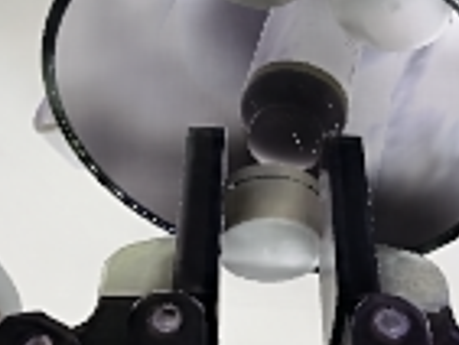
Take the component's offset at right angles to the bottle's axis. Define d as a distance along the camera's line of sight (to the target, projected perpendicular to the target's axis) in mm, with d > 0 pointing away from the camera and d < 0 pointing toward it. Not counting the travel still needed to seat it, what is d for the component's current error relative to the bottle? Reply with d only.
-2
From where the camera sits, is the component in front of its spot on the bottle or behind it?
in front
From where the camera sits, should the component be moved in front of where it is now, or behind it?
behind
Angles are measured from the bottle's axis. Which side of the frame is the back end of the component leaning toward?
Right
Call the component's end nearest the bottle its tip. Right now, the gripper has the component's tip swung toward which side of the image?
Left
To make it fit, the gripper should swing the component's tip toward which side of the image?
Right
